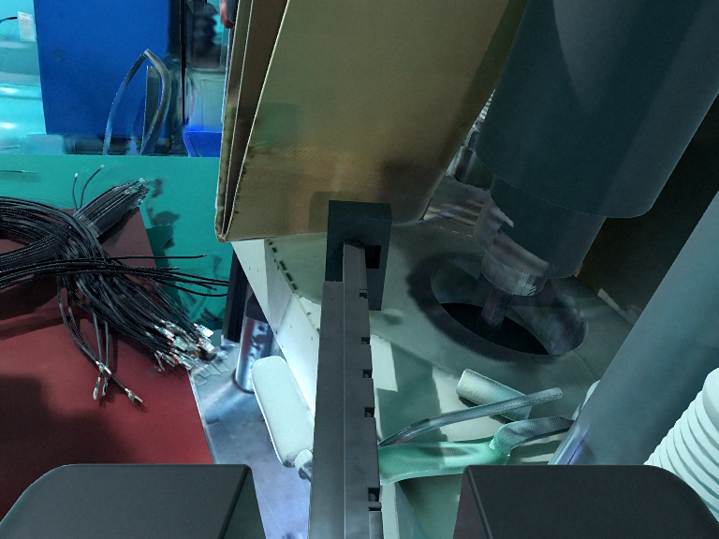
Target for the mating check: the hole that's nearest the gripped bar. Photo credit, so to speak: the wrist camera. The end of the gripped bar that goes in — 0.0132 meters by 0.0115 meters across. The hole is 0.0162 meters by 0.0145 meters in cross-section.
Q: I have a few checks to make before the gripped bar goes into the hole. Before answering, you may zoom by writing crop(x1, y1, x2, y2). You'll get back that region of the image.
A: crop(300, 190, 420, 310)
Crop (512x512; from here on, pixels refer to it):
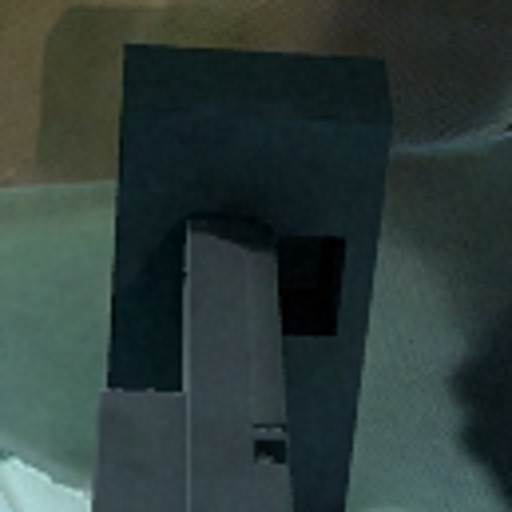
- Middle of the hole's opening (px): (288, 285)
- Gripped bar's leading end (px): (228, 263)
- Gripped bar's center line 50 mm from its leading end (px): (234, 476)
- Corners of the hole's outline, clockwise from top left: (240, 232), (347, 238), (335, 337), (231, 332)
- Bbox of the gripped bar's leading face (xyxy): [183, 218, 273, 308]
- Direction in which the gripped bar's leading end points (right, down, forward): [-0.02, -0.52, 0.86]
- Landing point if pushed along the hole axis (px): (227, 245)
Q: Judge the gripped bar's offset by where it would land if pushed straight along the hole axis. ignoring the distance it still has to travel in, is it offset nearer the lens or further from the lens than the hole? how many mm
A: nearer the lens, 7.0 mm
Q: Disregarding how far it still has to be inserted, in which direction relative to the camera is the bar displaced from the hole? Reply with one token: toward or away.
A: toward
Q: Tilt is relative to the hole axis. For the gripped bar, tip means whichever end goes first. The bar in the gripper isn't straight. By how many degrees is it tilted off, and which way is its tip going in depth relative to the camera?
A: 3°, tip away from the camera
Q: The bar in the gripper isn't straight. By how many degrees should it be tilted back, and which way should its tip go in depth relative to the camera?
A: 3°, tip toward the camera
